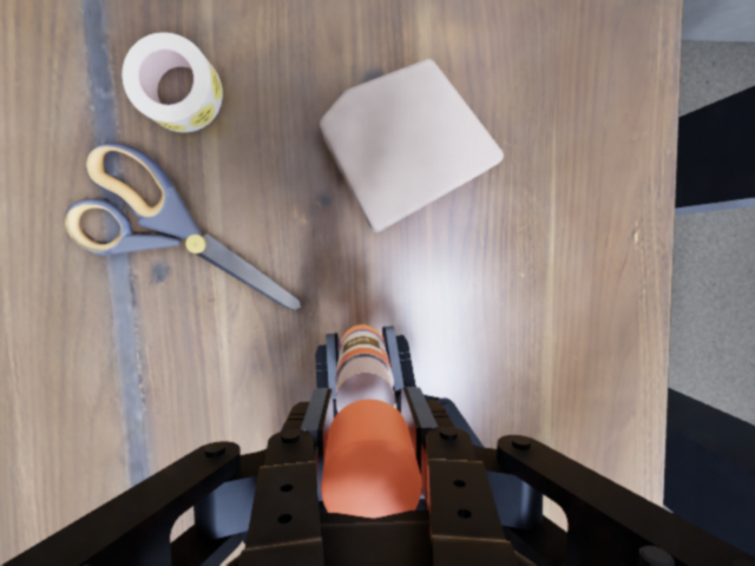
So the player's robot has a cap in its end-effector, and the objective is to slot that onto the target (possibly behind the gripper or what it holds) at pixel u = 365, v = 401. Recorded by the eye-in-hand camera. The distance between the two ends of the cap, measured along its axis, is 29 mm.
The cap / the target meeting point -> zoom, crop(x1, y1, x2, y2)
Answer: crop(240, 320, 450, 530)
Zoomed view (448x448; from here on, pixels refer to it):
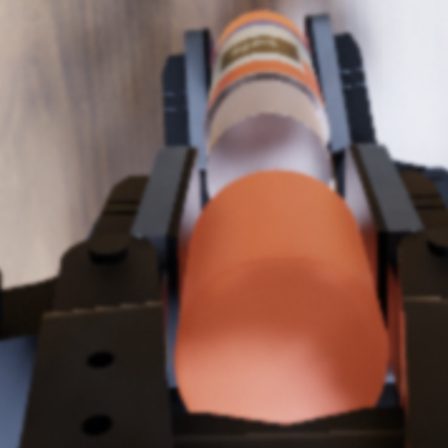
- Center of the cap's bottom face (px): [275, 253]
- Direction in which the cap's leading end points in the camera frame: [-0.05, -0.08, 1.00]
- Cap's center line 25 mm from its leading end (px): [281, 345]
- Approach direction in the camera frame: [-0.05, -0.08, 1.00]
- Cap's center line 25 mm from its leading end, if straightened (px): [281, 345]
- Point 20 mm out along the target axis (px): [271, 219]
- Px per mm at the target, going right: 5.3
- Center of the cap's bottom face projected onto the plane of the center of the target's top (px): [271, 183]
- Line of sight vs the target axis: 21°
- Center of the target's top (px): [268, 174]
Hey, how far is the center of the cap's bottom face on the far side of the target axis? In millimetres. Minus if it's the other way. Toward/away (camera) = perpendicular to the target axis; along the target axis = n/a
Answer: 1.7
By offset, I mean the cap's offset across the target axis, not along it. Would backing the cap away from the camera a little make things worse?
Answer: Yes
